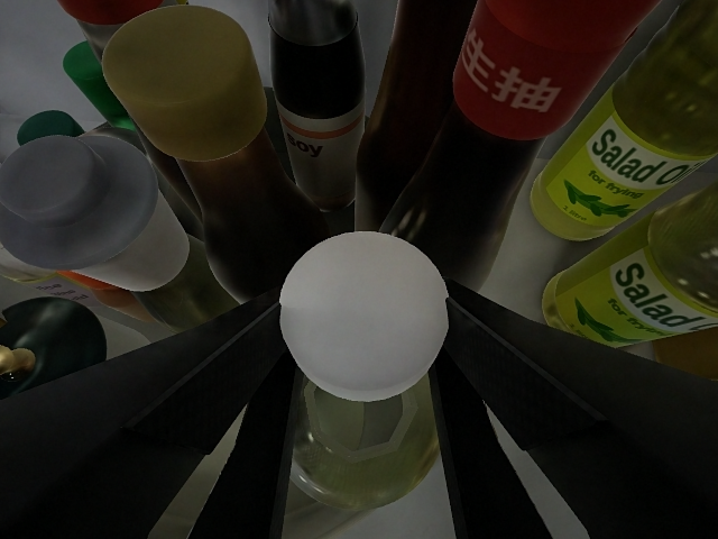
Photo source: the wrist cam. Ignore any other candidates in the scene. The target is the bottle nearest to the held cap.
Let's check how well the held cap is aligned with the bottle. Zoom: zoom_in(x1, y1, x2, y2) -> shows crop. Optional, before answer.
zoom_in(160, 120, 560, 520)
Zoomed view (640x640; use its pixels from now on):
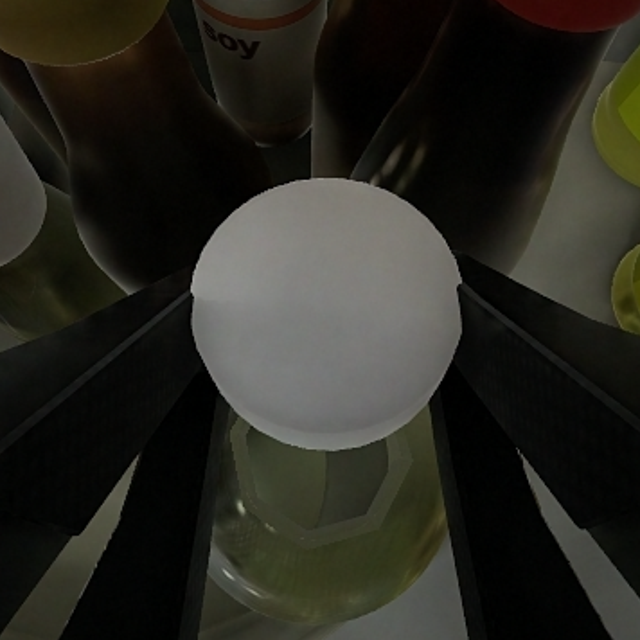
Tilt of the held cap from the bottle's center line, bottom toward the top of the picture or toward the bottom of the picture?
Down
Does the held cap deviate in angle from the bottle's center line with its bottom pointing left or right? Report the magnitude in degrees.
Right, 2°
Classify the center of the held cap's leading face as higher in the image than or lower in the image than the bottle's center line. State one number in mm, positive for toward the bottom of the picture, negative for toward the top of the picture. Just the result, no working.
-14
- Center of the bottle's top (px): [320, 446]
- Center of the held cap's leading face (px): [326, 325]
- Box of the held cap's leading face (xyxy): [206, 224, 448, 451]
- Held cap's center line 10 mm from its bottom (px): [326, 291]
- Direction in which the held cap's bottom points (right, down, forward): [0.02, 0.52, 0.85]
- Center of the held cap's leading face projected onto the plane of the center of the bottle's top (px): [324, 345]
